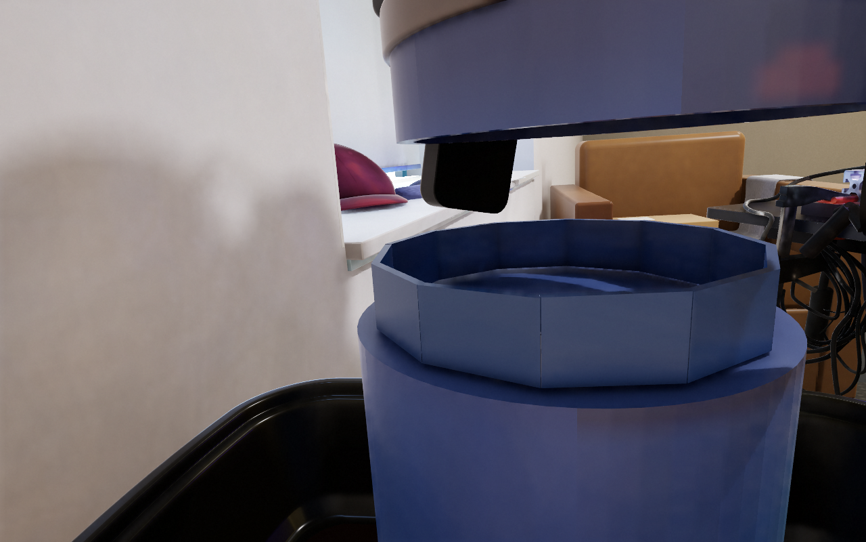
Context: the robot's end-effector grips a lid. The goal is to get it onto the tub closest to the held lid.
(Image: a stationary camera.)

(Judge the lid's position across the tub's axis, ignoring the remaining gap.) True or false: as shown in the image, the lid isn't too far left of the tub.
True
